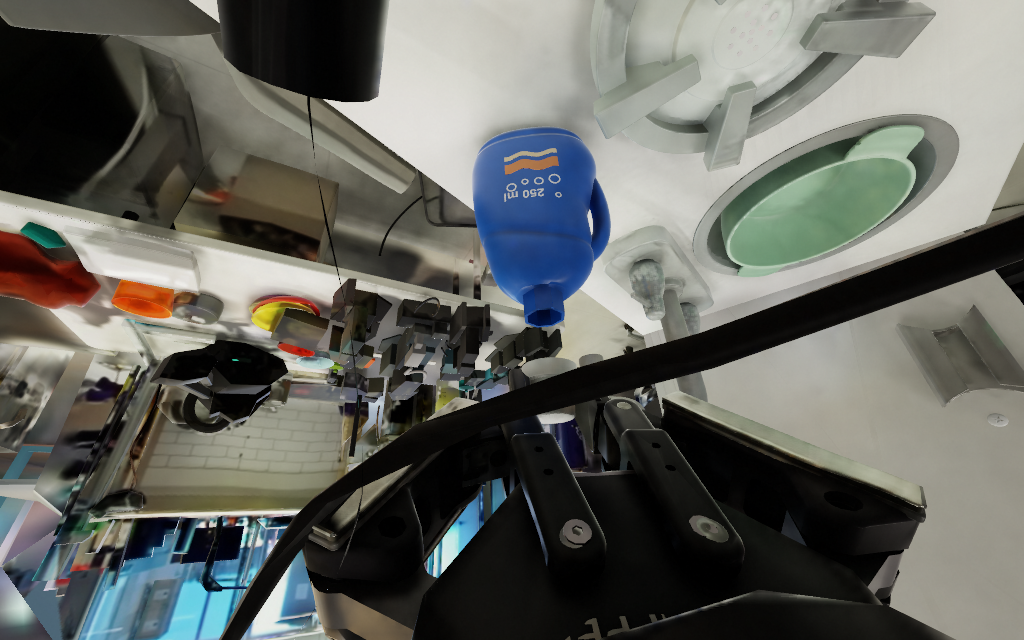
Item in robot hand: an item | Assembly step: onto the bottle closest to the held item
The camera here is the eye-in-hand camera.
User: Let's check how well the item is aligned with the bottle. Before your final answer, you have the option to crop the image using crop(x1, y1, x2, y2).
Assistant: crop(460, 260, 660, 460)
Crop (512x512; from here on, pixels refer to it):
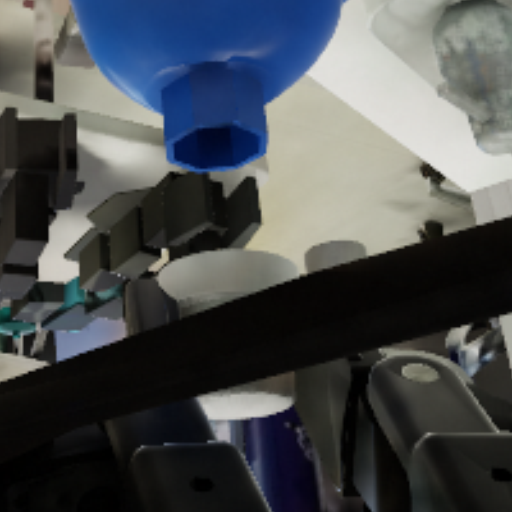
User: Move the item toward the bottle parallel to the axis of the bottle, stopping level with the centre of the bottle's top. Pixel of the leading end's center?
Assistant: [216, 162]
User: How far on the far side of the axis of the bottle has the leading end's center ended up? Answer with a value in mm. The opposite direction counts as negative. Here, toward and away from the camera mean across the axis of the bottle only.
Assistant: 5.6
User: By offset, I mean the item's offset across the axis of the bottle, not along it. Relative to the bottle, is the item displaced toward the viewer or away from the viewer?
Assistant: Away from the viewer
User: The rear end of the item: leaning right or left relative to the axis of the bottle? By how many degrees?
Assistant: left, 1°
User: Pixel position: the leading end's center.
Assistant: [227, 273]
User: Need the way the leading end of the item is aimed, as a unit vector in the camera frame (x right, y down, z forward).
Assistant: [-0.04, -0.88, 0.47]
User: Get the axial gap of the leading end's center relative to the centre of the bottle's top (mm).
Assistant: 22.3 mm
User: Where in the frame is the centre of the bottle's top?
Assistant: [216, 148]
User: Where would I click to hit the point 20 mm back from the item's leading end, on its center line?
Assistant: [237, 386]
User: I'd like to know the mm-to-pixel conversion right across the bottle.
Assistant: 5.5
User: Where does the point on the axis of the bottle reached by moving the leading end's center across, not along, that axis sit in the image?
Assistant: [228, 262]
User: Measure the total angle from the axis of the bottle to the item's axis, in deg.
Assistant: 1°
